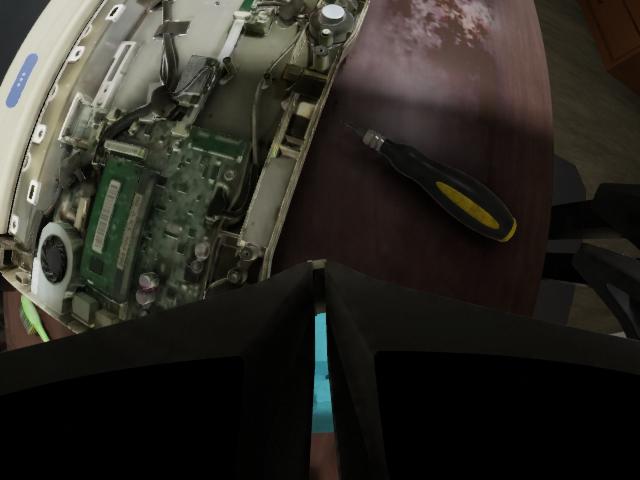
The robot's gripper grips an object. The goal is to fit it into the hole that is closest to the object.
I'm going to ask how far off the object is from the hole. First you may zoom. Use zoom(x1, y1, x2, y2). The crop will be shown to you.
zoom(220, 230, 430, 440)
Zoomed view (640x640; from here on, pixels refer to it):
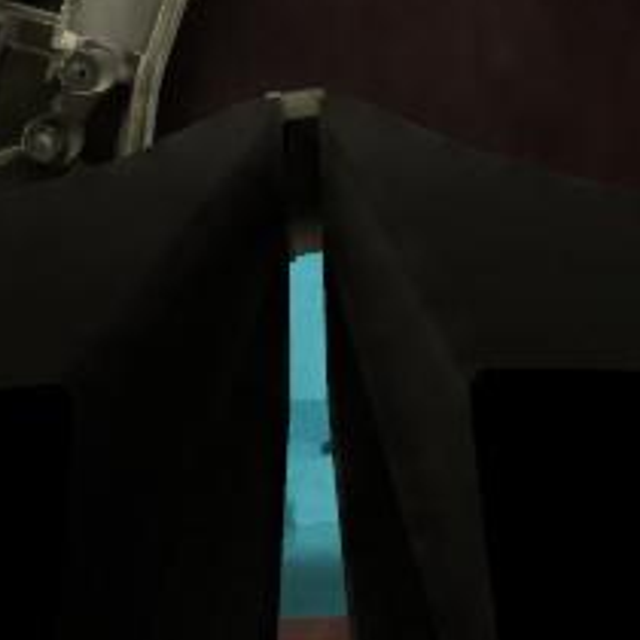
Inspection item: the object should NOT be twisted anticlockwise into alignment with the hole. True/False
True
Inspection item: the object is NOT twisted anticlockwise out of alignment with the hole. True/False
False
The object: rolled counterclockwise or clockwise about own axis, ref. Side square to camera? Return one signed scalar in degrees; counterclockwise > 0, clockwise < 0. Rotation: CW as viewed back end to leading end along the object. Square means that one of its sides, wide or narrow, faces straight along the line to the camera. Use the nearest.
+11.4
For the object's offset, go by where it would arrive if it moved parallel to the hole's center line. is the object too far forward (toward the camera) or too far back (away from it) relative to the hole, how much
too far back, 1.5 mm
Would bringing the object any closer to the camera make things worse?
No
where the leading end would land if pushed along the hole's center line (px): (315, 418)
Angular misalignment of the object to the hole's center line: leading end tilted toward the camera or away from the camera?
away
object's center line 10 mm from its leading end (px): (302, 170)
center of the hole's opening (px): (316, 428)
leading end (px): (304, 244)
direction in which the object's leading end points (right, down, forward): [0.02, 0.83, 0.56]
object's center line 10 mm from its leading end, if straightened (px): (300, 167)
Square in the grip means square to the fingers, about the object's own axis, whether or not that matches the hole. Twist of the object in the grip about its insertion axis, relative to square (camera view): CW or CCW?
CCW
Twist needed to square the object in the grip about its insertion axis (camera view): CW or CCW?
CW
